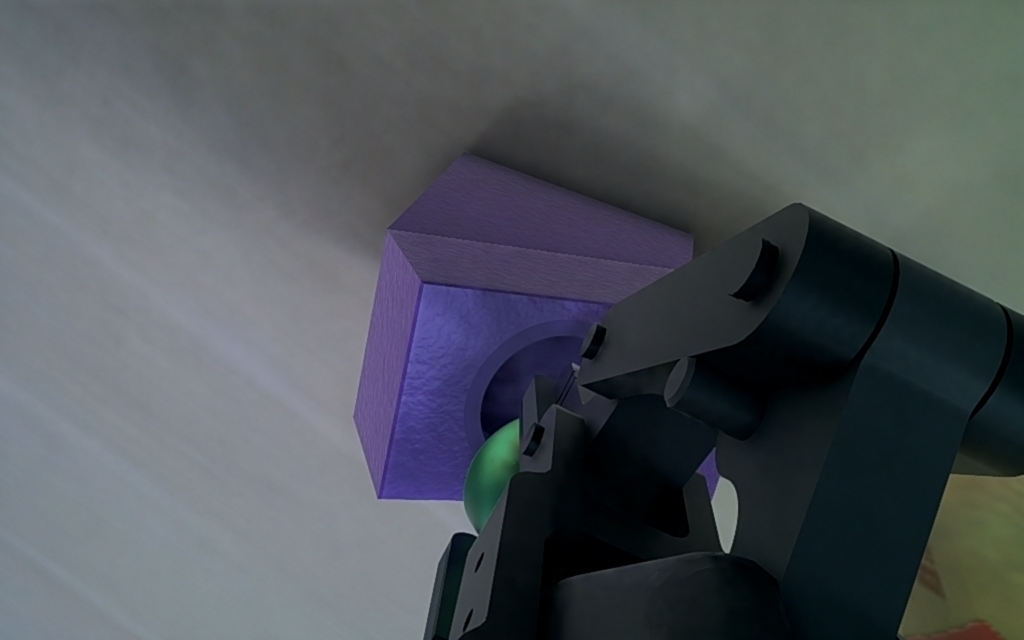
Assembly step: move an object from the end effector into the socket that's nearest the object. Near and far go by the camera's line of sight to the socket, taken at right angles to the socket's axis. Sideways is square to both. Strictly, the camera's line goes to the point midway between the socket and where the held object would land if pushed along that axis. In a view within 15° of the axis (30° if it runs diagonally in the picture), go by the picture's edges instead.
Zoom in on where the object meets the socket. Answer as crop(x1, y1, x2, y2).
crop(310, 230, 660, 580)
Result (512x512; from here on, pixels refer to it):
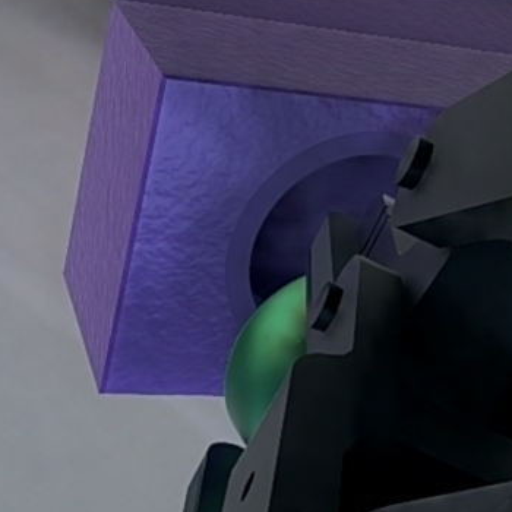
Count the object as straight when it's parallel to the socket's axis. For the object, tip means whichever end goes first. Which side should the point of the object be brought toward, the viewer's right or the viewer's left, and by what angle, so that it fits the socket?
The viewer's right, 3°
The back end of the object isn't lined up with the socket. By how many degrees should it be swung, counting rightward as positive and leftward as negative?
-3°
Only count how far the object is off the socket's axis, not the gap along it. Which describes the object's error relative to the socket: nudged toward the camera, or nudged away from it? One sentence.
It's nudged away from the camera.
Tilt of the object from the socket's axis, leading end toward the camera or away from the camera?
toward
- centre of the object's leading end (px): (325, 361)
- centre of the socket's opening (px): (356, 257)
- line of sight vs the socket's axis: 35°
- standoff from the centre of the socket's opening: 15 mm
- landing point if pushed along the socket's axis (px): (293, 309)
